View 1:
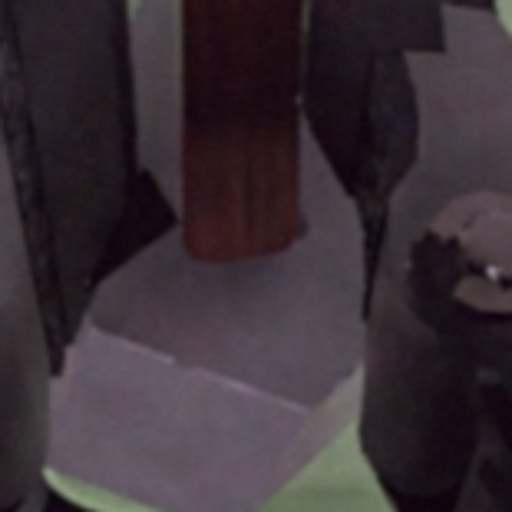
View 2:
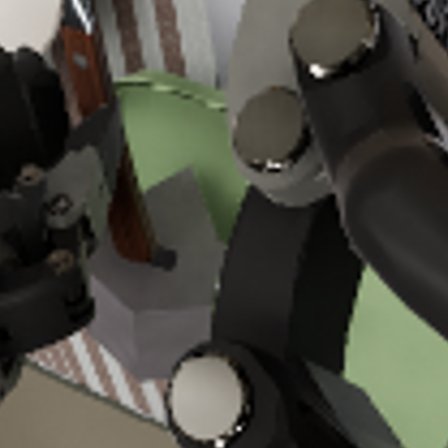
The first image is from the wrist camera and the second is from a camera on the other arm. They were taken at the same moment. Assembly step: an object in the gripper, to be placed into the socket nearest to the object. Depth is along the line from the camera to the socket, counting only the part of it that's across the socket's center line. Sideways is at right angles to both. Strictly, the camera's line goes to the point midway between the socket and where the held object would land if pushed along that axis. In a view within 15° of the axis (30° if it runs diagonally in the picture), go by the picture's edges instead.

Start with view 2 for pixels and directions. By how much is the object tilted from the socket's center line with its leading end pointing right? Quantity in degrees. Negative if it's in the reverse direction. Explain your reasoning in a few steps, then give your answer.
Leading end at [139, 256]
50 mm back along its center line: [109, 147]
If it were straight, that would be at [135, 161]
The difference has a component of 26.8 px left
At about 2.75 px/mm, that's 26.8 / 2.75 = 9.7 mm
Its rear end leans asin(9.7 / 50) = 11° that way, so its leading end points right
Answer: +11
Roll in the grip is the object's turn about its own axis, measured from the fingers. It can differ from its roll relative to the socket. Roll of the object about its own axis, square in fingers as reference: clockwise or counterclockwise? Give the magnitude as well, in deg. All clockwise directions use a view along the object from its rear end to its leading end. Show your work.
Across its leading end, its midline runs from [123, 252] to [154, 260]
Square in the fingers, that would run from [125, 250] to [153, 261]
So it's rolled about 9° counterclockwise
Answer: 9 degrees counterclockwise
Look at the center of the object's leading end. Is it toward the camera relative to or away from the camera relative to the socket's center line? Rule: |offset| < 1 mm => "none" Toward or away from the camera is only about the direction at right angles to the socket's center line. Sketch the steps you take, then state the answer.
View 2: leading end at [139, 256], socket at [154, 255]
View 1: leading end at [237, 237], socket at [247, 213]
Let g be the gap along the axis, d the offset away from view 2's camera, and s the offset to the right in view 2
s ≈ -6.1 mm
In view 2 it looks -0.8 mm out along the axis: 0.65 g + 0.76 d + 0.01 s = -0.8
In view 1 it looks 0.1 mm across the axis (right is positive): -0.81 d + 0.59 s = 0.1
Solving: g = 4.2 mm, d = -4.6 mm
Answer: toward
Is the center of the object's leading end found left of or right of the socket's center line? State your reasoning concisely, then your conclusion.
Leading end at [139, 256], socket at [154, 255]
Gap along the axis ≈ 4.2 mm
Pushed straight in, it lands at [139, 263]
Its miss has a component of 15.7 px left
Scale that way ≈ 2.55 px/mm
Offset = 15.7 / 2.55 = 6.2 mm
Answer: left
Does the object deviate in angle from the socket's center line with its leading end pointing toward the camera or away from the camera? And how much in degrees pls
8 degrees toward
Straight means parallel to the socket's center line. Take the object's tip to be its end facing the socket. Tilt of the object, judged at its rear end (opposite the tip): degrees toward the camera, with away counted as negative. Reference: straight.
-8°
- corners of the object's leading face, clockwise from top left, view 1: [185, 218], [280, 206], [290, 256], [193, 269]
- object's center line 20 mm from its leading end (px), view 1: [237, 149]
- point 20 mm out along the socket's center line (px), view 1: [284, 131]
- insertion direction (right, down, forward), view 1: [-0.23, 0.67, 0.71]
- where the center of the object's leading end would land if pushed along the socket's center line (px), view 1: [230, 253]
